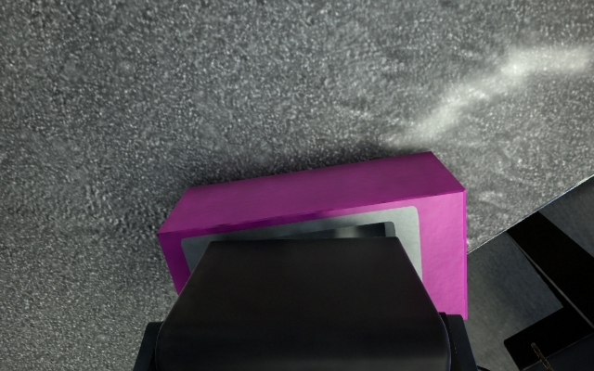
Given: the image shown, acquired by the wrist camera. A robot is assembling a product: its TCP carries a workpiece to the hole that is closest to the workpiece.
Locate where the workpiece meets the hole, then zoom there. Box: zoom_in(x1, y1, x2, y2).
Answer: zoom_in(150, 41, 480, 371)
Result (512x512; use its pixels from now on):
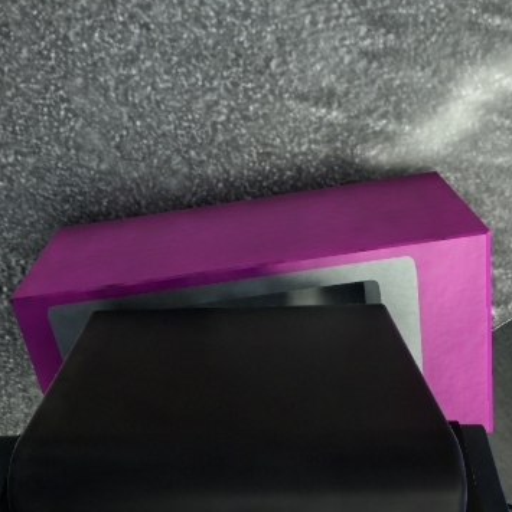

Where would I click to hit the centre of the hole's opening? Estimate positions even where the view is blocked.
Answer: x=242, y=368

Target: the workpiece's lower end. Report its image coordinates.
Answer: x=241, y=380

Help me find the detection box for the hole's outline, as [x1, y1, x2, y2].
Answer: [84, 278, 391, 447]

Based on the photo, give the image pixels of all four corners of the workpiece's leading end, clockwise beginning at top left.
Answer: x=91, y=309, x=387, y=302, x=383, y=447, x=106, y=451

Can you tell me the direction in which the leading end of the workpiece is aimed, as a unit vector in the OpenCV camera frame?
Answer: [0.03, -0.27, 0.96]

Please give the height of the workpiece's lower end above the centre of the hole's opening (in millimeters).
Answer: 3.6

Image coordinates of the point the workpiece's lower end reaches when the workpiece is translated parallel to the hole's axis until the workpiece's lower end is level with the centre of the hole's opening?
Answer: x=241, y=371

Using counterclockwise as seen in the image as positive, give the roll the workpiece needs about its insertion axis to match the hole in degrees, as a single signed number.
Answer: 7

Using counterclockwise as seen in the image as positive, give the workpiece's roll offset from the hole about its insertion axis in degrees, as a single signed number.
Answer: -7

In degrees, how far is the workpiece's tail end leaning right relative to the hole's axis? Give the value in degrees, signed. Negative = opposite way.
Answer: -1

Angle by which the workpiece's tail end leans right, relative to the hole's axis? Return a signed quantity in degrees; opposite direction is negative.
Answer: -1

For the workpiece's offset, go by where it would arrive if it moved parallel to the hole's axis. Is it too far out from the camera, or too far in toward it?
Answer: Too far out from the camera, 0.8 mm.

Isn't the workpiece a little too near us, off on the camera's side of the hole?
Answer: No

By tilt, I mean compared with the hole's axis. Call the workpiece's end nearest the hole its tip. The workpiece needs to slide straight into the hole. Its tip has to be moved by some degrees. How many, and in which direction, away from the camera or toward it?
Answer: 7 degrees, toward the camera.

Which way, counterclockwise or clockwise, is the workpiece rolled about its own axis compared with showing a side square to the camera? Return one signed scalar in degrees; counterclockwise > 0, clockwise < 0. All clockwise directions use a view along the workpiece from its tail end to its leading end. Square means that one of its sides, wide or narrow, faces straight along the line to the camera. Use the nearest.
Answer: +3

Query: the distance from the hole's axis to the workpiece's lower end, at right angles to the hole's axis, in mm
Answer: 0.9
